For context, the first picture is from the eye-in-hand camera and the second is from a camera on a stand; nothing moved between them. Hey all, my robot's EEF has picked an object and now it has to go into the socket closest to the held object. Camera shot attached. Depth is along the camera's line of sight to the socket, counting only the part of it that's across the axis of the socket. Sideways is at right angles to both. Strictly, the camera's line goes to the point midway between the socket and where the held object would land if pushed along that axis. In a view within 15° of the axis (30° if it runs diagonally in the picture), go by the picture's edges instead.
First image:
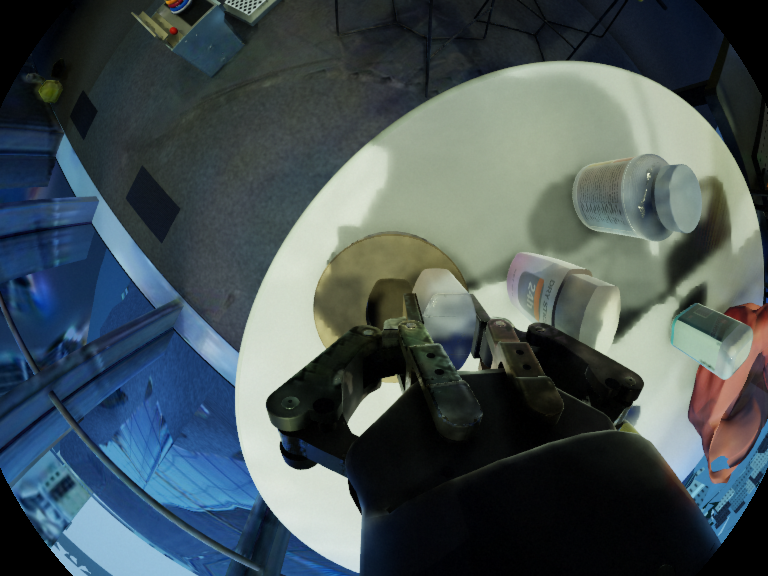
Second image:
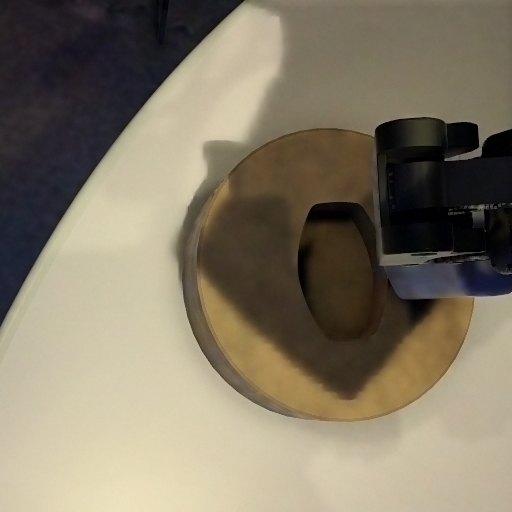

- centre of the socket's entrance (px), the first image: [391, 315]
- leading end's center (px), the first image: [433, 303]
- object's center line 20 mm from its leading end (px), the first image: [439, 317]
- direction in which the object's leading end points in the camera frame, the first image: [-0.02, -0.35, 0.94]
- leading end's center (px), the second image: [413, 235]
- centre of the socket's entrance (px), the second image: [343, 269]
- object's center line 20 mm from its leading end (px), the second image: [445, 229]
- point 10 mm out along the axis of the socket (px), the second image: [354, 264]
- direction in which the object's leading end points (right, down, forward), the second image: [-0.33, 0.08, 0.94]
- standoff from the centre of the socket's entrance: 0.0050 m
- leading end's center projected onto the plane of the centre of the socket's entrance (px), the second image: [407, 238]
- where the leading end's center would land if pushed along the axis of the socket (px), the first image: [432, 300]
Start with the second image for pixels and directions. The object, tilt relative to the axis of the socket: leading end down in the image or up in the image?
up
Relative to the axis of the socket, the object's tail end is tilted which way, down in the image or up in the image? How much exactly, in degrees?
7° down
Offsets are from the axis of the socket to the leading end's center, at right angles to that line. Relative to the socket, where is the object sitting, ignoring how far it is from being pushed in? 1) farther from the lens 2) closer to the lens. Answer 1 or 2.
1
